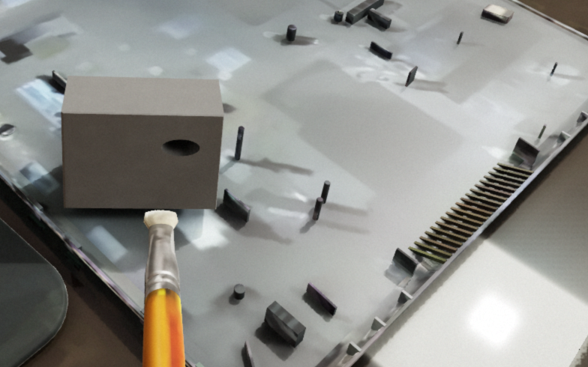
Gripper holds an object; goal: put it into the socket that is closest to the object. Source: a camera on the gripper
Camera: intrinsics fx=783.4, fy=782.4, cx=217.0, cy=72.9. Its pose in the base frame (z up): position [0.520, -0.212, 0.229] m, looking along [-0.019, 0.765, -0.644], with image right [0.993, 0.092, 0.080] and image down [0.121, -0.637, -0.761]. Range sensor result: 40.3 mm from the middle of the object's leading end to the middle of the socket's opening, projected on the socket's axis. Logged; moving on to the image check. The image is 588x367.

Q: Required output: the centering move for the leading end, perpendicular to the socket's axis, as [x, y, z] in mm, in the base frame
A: [7.4, 0.1, -4.5]
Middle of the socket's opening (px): (180, 147)
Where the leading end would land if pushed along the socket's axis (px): (159, 136)
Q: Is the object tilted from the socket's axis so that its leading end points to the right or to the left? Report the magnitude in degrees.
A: 0 degrees
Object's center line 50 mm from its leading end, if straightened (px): (162, 343)
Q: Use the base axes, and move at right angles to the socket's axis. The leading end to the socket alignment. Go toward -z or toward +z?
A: -z
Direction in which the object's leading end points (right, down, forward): [-0.08, -0.34, 0.94]
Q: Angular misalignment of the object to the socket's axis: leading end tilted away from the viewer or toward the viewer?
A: Away
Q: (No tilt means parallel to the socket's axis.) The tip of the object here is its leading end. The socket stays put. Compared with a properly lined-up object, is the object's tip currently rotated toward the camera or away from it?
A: The tip is rotated 8° away from the camera.
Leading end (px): (160, 211)
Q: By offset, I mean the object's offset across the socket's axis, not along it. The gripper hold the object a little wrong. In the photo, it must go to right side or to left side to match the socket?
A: Right side
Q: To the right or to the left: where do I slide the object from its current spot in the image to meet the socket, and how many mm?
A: To the right, 7 mm
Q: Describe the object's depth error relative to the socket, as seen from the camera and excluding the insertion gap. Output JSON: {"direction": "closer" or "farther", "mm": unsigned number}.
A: {"direction": "closer", "mm": 5}
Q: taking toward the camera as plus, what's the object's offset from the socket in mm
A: +5 mm
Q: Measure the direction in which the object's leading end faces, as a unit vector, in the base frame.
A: [-0.14, 0.93, -0.35]
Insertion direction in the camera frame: [-0.07, -0.47, 0.88]
